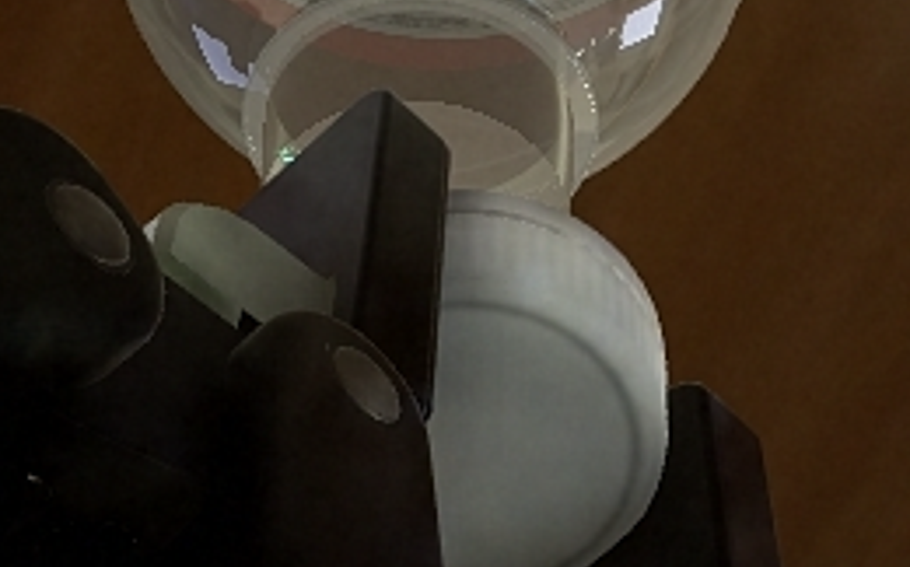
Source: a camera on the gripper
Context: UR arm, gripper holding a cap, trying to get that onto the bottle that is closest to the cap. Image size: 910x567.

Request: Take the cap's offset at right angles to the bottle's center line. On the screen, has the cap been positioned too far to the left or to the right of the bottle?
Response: It has been positioned too far to the right.
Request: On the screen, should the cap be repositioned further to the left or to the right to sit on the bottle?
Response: It should be repositioned further to the left.
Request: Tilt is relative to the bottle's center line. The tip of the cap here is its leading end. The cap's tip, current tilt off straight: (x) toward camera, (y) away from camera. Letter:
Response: y
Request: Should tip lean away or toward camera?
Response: toward
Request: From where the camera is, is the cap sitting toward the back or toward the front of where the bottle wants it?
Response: front
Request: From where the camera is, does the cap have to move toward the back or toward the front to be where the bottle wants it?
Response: back
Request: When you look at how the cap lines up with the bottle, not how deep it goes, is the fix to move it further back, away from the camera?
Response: Yes
